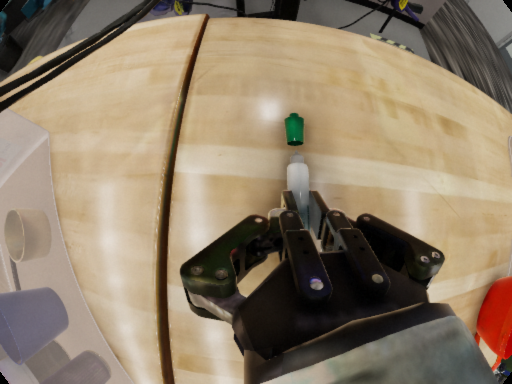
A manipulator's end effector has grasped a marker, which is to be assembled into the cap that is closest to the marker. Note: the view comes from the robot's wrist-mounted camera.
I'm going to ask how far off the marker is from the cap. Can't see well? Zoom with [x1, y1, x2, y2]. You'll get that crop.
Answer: [250, 110, 350, 210]
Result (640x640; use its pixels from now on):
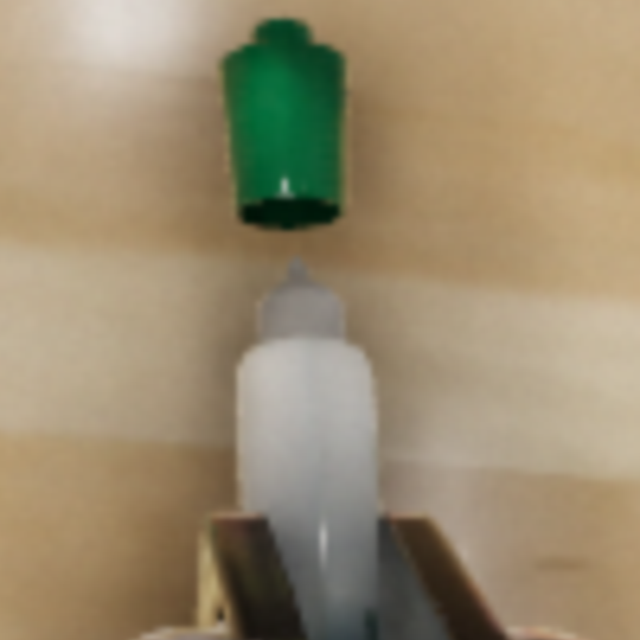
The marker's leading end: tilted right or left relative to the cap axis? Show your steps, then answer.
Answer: Leading end at (295, 258)
30 mm back along its center line: (309, 468)
If it were straight, that would be at (300, 479)
The difference has a component of 8.1 px right
At about 7.75 px/mm, that's 8.1 / 7.75 = 1.0 mm
Its tail end leans asin(1.0 / 30) = 2° that way, so its leading end points left
Final answer: Left
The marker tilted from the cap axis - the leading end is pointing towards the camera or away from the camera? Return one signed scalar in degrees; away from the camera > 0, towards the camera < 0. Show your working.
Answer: If it were straight, the marker would be seen about 73° from end-on
It's seen about 62° from end-on
Its tail end leans 73 - 62 = 11° towards the camera, so its leading end points away from the camera
Final answer: 11
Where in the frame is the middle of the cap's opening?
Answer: (290, 213)
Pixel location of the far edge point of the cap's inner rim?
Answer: (290, 228)
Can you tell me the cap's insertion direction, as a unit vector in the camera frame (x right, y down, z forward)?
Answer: [0.01, -1.00, 0.10]
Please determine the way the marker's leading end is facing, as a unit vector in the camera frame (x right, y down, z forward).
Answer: [0.01, -0.96, 0.29]
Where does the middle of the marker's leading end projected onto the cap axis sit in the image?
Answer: (291, 253)
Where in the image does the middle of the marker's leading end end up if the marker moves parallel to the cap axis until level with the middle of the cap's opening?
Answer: (294, 218)
